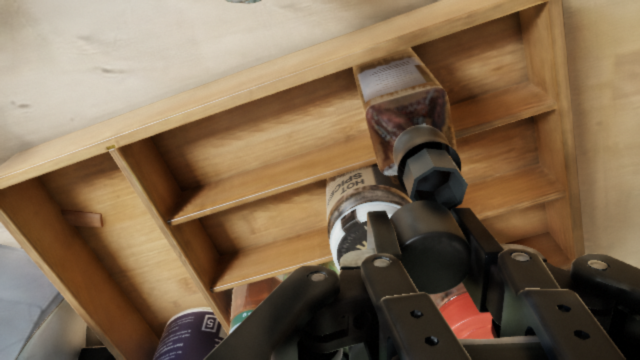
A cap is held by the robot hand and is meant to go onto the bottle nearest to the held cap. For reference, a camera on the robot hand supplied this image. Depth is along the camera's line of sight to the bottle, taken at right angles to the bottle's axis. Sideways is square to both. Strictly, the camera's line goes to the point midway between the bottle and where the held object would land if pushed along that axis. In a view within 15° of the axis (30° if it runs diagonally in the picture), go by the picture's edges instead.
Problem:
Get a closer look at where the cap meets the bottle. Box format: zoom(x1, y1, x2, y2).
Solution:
zoom(330, 150, 490, 310)
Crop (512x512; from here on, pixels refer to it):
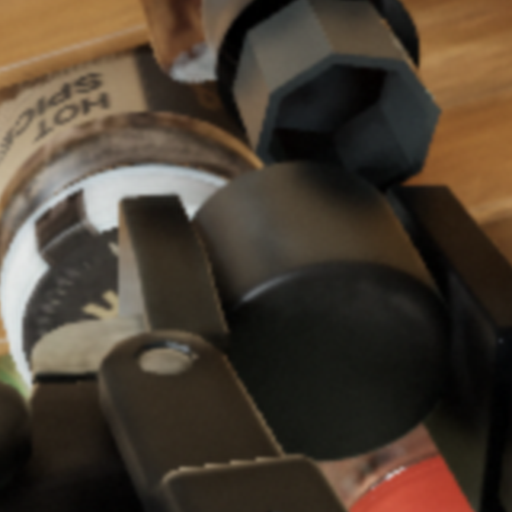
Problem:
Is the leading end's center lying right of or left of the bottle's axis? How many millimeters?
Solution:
left, 11.5 mm
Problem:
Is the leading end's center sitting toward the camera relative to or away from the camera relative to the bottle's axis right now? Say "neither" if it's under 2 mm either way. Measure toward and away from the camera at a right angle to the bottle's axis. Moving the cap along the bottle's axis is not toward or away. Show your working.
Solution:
Leading end at (288, 255), bottle at (347, 133)
Gap along the axis ≈ 7.3 mm
Pushed straight on, it lands at (276, 220)
Its miss has a component of 57.2 px away from the camera
Scale that way ≈ 7.0 px/mm
Offset = 57.2 / 7.0 = 8.2 mm
Answer: away
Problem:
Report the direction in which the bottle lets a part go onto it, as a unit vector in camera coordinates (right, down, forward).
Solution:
[-0.01, -0.48, 0.88]
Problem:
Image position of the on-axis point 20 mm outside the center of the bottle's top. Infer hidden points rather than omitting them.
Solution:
(392, 229)
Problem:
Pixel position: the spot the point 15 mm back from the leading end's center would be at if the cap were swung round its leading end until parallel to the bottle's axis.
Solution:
(316, 336)
